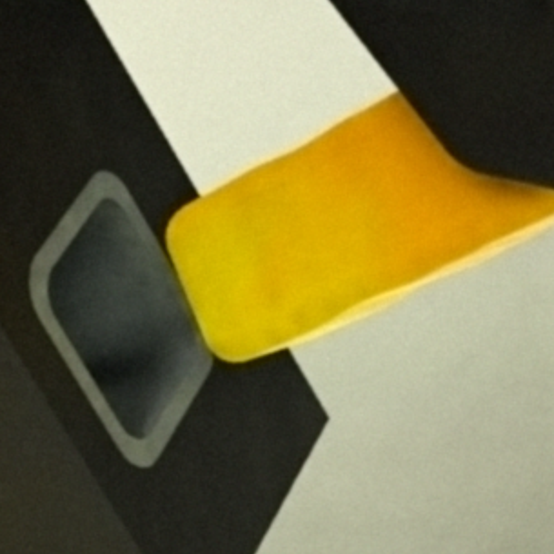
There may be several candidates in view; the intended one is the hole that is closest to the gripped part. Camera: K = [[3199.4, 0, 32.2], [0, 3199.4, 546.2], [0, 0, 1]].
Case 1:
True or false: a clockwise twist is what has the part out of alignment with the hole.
True

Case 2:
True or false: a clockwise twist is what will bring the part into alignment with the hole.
False

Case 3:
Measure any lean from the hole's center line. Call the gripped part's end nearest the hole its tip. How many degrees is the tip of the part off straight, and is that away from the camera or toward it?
11°, away from the camera

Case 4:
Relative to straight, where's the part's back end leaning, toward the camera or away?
It's leaning toward the camera.

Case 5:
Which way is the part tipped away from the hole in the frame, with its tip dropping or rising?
dropping

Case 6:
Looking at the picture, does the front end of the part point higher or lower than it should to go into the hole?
lower

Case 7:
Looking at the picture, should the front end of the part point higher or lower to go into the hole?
higher
